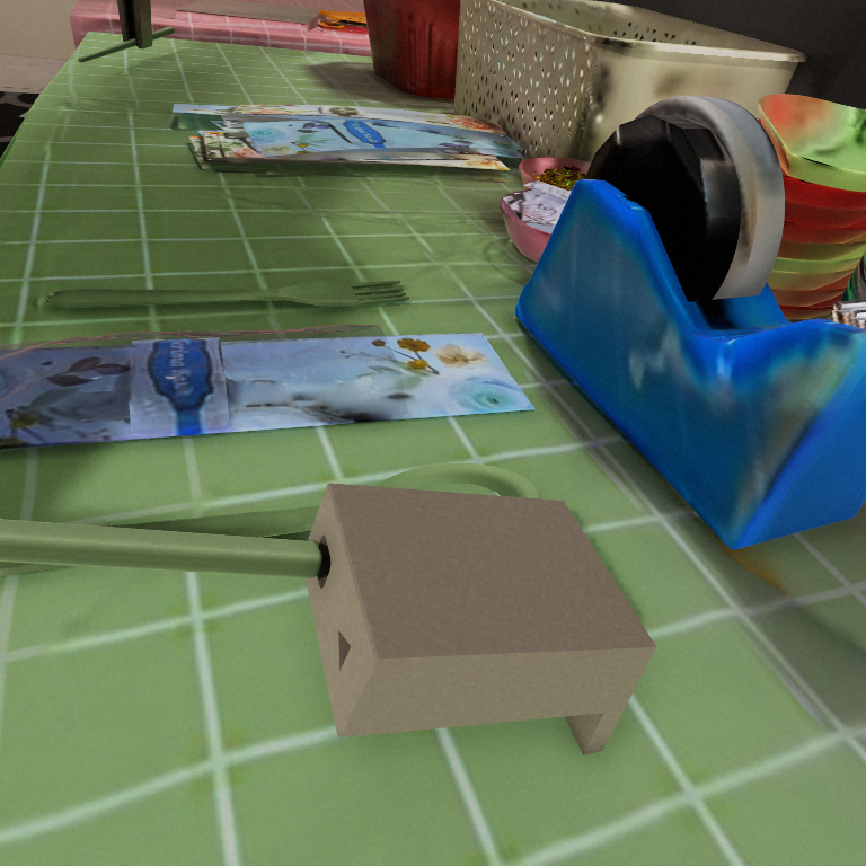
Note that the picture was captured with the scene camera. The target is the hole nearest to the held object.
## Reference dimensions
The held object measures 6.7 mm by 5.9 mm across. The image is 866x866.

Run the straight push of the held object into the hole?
No. Tilt the held object's back end 2 deg toward the bottom of the picture and 3 deg away from the viewer, pivoting on its leading end. Twist it 13 deg clockwise, as seen from its back end. Then slide it straight in.
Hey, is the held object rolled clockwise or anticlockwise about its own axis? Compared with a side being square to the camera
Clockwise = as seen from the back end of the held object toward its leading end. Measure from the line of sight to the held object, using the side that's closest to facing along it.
clockwise
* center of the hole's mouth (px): [322, 561]
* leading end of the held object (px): [317, 560]
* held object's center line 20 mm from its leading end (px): [216, 553]
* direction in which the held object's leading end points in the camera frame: [0.87, 0.15, 0.47]
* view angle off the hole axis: 72 deg
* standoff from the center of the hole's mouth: 1.2 mm
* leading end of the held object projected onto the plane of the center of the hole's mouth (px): [322, 560]
